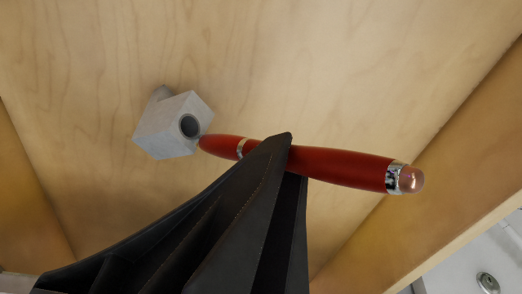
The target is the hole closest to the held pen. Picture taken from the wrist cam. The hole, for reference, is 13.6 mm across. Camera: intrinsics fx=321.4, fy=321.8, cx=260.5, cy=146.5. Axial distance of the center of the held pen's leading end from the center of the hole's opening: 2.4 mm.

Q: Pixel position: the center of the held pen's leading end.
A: (193, 140)
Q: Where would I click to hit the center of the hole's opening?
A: (189, 126)
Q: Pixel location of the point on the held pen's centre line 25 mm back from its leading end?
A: (215, 144)
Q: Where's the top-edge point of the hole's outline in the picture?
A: (187, 115)
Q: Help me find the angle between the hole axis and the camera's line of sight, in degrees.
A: 40
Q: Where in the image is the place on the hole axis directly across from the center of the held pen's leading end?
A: (192, 126)
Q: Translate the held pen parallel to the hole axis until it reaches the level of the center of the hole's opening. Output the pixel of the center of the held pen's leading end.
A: (190, 140)
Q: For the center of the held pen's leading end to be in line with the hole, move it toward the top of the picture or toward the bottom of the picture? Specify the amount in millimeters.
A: 8.5 mm up
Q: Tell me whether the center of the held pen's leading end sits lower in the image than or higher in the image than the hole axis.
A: lower
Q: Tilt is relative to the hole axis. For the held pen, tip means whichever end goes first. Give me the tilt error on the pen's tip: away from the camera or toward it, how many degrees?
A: Away from the camera, 13°
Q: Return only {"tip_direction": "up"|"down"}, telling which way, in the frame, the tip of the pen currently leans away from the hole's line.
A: {"tip_direction": "up"}
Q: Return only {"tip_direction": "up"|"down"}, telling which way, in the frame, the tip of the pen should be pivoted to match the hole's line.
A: {"tip_direction": "down"}
